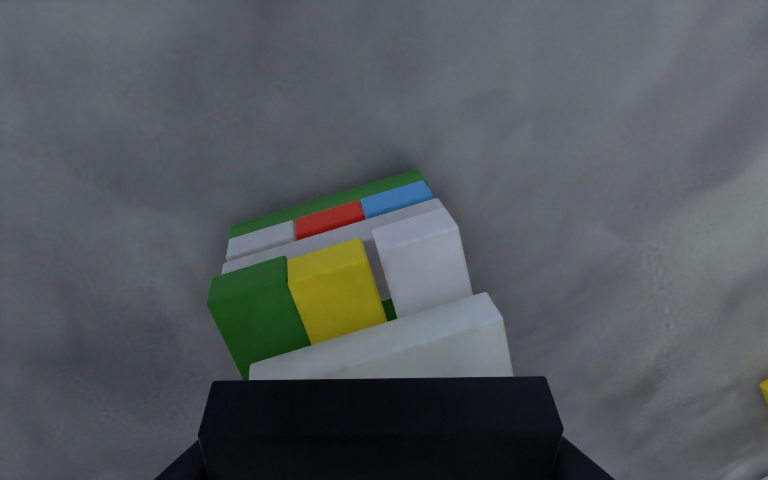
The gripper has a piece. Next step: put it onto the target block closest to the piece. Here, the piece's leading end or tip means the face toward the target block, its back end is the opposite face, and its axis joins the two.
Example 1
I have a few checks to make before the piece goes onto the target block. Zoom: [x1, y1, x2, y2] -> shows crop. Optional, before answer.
[180, 30, 630, 480]
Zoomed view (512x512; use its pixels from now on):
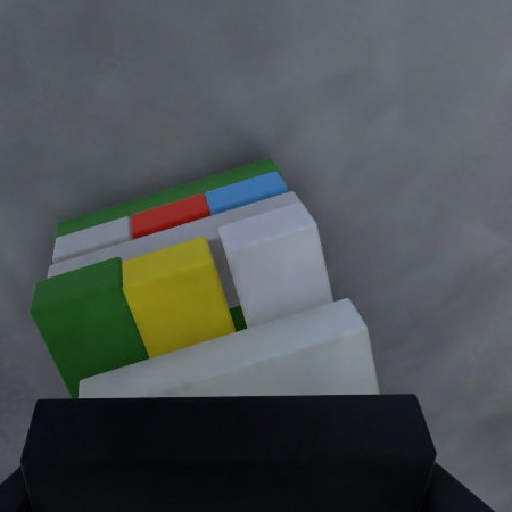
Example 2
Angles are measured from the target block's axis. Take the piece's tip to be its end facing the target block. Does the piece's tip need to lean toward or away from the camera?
It needs to lean away from the camera.
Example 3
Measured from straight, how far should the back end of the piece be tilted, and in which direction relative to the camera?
7.8°, toward the camera
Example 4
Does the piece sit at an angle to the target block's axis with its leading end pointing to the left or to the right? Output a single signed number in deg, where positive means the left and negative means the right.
-8.7
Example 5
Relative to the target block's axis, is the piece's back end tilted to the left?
yes
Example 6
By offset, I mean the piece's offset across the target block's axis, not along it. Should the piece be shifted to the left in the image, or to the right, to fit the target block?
It should be shifted to the left.
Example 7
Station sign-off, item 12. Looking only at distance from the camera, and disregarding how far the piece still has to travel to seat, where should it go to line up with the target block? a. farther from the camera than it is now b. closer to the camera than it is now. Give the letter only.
b
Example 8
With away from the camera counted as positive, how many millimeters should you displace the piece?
-5 mm
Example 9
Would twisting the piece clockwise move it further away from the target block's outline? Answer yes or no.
Yes
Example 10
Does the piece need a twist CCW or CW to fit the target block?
It needs a 14.6° twist CCW.
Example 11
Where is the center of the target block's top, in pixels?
(180, 310)
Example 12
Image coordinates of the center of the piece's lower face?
(227, 434)
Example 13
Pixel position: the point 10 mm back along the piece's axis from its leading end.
(229, 497)
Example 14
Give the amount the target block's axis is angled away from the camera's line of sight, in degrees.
31.9
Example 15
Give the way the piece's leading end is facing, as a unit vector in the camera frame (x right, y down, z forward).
[-0.03, -0.57, 0.82]
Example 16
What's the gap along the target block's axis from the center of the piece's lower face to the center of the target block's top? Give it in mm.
28 mm
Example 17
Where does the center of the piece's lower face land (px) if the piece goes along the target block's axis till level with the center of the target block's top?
(203, 327)
